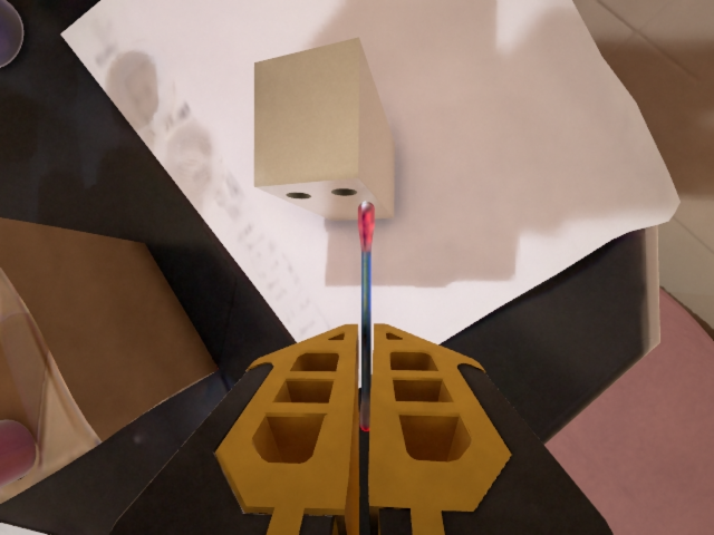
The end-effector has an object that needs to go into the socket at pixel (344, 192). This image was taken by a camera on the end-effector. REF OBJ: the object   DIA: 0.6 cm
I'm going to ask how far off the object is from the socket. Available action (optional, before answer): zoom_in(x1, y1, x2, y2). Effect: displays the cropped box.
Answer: zoom_in(320, 160, 440, 280)
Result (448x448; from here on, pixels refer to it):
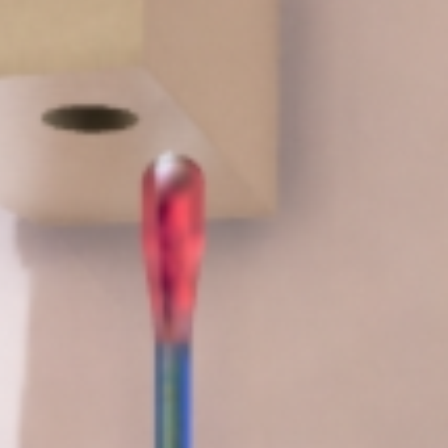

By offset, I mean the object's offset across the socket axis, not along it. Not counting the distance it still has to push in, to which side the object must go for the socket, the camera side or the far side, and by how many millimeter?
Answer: To the far side, 4 mm.
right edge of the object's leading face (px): [200, 153]
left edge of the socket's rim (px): [40, 119]
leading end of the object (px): [172, 153]
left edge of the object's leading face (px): [145, 153]
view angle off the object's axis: 76 degrees
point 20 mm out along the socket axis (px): [89, 324]
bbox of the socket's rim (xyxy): [41, 105, 139, 132]
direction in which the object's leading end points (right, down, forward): [0.00, -1.00, 0.00]

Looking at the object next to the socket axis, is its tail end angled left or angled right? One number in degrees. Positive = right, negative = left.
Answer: 0
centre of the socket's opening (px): [90, 119]
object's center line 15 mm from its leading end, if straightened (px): [171, 314]
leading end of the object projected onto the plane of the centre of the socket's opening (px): [173, 107]
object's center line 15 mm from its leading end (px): [172, 314]
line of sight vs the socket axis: 75 degrees
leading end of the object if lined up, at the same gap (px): [90, 164]

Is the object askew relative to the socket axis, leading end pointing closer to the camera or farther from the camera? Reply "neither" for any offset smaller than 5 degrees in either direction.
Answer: neither

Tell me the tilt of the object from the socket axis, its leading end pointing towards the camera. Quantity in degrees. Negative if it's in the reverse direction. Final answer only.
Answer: 0
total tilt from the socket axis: 0 degrees
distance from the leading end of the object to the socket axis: 9 mm
